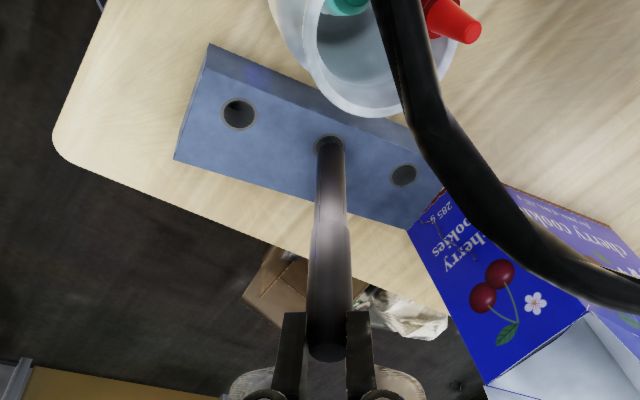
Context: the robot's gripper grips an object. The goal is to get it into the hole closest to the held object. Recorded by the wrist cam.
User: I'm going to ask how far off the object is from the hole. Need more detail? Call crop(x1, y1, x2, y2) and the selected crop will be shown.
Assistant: crop(270, 110, 400, 240)
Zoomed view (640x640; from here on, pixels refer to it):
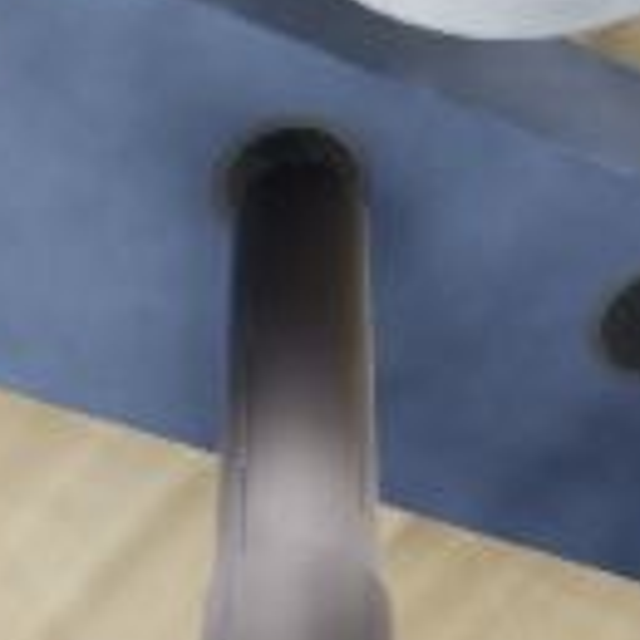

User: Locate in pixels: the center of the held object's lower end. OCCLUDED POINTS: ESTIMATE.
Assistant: (299, 213)

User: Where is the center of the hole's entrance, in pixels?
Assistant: (291, 186)

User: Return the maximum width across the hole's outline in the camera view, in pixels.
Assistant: 138 px

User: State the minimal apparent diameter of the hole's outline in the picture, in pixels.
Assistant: 114 px

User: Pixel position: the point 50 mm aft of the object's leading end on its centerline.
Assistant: (297, 507)

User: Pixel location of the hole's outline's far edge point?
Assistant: (308, 240)

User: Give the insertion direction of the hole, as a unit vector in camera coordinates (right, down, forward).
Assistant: [-0.15, -0.63, 0.76]

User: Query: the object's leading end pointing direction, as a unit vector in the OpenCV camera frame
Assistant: [0.02, -0.63, 0.78]

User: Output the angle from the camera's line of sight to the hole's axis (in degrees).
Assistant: 34°

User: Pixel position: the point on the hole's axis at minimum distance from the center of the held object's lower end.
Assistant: (299, 212)

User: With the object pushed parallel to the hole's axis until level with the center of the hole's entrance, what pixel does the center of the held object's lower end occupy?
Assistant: (291, 187)

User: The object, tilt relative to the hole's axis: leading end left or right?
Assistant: Right

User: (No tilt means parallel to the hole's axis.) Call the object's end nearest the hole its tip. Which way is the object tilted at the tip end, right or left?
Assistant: Right

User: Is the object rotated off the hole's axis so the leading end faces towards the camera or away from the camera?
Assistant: Away

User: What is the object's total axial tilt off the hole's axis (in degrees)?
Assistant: 10°
